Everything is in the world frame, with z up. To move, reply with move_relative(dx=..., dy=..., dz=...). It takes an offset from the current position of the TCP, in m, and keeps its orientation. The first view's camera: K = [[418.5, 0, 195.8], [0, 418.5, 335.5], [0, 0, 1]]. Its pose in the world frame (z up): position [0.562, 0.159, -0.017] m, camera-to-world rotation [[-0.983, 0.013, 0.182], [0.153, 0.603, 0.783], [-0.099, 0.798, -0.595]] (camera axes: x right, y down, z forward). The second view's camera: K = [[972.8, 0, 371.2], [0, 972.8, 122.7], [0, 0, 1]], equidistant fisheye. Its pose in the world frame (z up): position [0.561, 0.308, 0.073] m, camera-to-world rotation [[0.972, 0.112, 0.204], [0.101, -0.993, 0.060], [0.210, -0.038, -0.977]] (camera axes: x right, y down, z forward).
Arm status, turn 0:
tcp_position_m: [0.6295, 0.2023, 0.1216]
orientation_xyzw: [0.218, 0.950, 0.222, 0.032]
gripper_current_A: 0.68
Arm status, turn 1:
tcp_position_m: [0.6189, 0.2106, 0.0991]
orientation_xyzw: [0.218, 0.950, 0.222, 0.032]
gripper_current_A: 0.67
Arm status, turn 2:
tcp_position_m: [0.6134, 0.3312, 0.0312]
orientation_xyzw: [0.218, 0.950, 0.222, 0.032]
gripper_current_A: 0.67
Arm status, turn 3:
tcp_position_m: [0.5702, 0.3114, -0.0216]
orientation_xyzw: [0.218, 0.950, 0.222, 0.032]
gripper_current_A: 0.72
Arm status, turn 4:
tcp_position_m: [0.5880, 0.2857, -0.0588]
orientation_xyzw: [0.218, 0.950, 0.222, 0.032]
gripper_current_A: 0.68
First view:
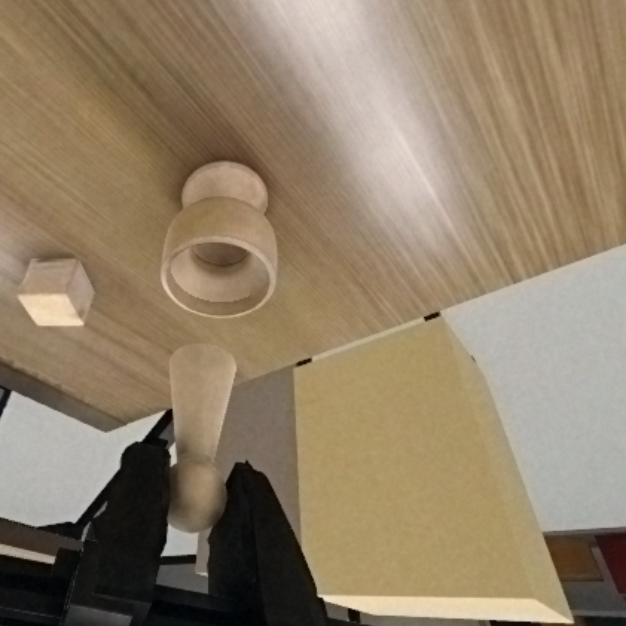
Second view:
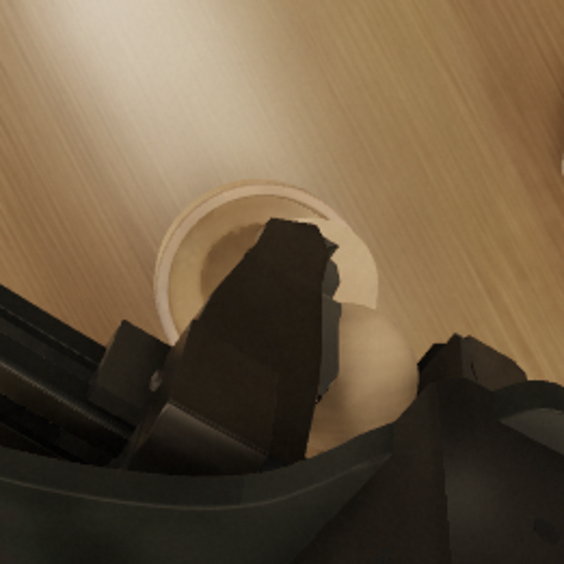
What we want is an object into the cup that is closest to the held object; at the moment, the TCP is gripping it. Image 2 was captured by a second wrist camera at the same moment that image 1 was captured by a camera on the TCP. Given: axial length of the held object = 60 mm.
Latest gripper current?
0.68 A
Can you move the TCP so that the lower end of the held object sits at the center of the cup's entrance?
move_relative(dx=-0.0038, dy=-0.0065, dz=-0.0366)
